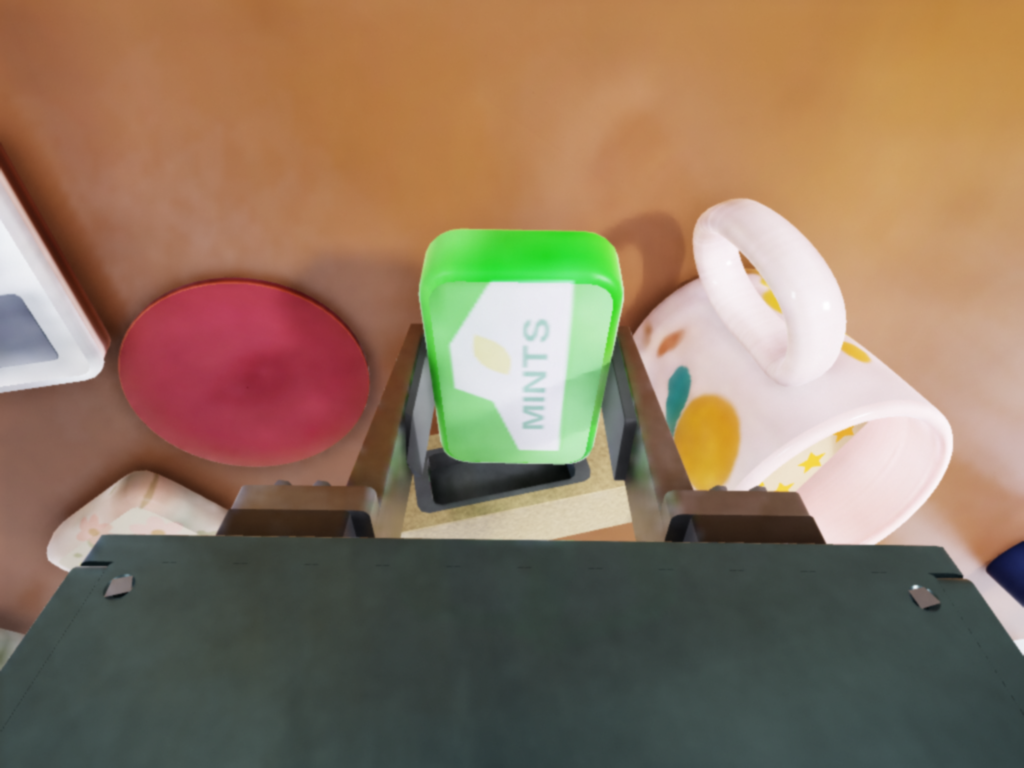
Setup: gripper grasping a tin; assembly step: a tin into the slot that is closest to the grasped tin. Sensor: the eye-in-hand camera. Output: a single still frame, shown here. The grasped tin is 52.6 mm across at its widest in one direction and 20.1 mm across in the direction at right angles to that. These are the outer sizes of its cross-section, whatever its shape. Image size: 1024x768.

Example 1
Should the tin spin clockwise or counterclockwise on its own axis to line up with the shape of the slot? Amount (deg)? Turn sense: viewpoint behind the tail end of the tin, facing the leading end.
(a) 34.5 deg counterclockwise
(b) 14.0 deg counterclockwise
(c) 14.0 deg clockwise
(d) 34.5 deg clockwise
b
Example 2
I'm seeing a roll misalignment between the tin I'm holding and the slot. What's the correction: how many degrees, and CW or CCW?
14.0° CCW
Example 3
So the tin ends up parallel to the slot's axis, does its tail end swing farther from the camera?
no
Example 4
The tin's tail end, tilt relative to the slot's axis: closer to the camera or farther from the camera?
farther
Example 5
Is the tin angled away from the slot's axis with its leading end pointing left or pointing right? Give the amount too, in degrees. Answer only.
0.2 deg left
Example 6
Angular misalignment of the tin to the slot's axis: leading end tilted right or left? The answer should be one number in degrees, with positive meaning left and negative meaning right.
0.2
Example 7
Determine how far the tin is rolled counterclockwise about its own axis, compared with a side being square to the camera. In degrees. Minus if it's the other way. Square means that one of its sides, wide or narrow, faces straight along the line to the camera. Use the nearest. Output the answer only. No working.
0.6
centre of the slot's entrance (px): [500, 466]
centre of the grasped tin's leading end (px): [516, 443]
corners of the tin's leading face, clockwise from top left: [460, 421], [573, 424], [576, 466], [456, 464]
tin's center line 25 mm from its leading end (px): [518, 400]
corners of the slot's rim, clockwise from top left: [425, 455], [561, 429], [577, 477], [433, 506]
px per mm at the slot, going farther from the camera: 2.3
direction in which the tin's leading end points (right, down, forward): [-0.01, 0.66, 0.75]
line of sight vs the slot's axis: 30.5 deg
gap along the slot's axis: 13 mm
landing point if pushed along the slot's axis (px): [516, 461]
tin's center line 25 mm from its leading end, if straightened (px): [517, 402]
